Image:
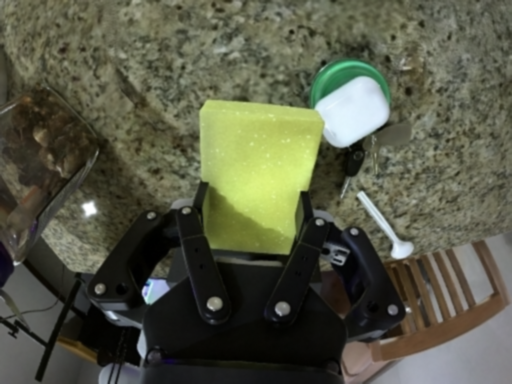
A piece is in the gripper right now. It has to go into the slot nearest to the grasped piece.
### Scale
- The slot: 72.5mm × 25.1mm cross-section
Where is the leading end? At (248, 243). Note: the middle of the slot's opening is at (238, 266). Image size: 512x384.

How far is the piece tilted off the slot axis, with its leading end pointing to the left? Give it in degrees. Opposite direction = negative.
+9
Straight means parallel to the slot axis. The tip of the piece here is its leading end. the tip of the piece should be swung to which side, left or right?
right
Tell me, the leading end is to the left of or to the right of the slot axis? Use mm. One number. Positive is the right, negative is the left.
+12.2
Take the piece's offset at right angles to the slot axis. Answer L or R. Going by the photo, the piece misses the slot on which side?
R
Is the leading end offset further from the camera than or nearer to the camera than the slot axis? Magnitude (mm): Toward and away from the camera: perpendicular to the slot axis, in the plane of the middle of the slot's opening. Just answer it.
6.1 mm nearer
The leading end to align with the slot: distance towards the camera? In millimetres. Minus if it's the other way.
-6.1
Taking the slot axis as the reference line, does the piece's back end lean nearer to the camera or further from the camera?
nearer
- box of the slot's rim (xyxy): [200, 255, 277, 276]
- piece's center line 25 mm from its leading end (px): (250, 222)
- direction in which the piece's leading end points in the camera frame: [-0.09, 0.78, 0.62]
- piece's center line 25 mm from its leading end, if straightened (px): (245, 221)
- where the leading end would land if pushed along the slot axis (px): (252, 268)
